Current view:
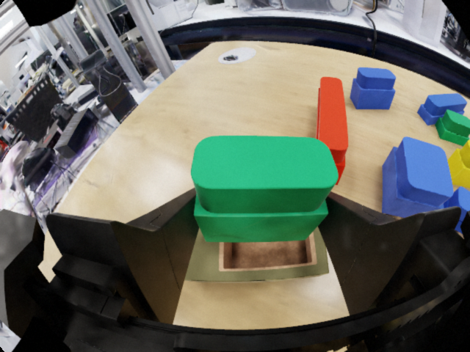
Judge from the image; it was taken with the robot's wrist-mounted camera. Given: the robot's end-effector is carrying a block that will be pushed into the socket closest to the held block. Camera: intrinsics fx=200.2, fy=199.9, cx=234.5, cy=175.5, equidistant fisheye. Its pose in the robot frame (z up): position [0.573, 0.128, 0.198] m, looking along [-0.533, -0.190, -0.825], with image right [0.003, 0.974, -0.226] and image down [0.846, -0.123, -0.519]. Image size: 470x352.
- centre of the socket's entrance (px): (266, 244)
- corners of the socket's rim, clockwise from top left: (224, 225), (306, 217), (312, 262), (223, 268)
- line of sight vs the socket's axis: 13 deg
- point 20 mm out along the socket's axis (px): (263, 238)
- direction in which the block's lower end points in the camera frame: [0.01, 0.60, 0.80]
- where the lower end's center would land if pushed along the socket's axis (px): (261, 232)
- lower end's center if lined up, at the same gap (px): (261, 233)

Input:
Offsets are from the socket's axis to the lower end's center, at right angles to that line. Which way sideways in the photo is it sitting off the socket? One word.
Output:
left

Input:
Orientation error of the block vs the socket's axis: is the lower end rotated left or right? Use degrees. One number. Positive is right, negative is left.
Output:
-12

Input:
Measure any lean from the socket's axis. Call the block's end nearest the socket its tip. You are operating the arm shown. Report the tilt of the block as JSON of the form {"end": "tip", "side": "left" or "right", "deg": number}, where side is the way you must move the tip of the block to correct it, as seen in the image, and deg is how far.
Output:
{"end": "tip", "side": "right", "deg": 12}

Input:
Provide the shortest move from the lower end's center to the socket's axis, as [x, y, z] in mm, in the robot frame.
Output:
[9.8, 3.2, 0.0]

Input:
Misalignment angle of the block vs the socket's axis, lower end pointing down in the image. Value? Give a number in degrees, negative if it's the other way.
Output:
+4

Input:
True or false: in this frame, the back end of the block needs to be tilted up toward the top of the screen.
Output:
False

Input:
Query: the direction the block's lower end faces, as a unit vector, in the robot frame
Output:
[0.08, -0.22, -0.97]

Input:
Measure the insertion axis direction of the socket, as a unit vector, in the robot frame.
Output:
[0.00, 0.00, -1.00]

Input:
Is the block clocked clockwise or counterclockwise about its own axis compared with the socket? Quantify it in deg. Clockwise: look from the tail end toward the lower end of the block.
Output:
0 deg

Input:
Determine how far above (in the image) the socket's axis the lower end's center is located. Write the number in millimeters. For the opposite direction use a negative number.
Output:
+9.8

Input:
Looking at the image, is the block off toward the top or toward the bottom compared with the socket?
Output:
It's off toward the top of the image.

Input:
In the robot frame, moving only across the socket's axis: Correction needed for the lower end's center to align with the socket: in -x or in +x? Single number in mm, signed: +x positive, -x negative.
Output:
+9.8

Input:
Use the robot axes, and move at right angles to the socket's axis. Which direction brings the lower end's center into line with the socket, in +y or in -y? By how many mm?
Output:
+y, 3.2 mm
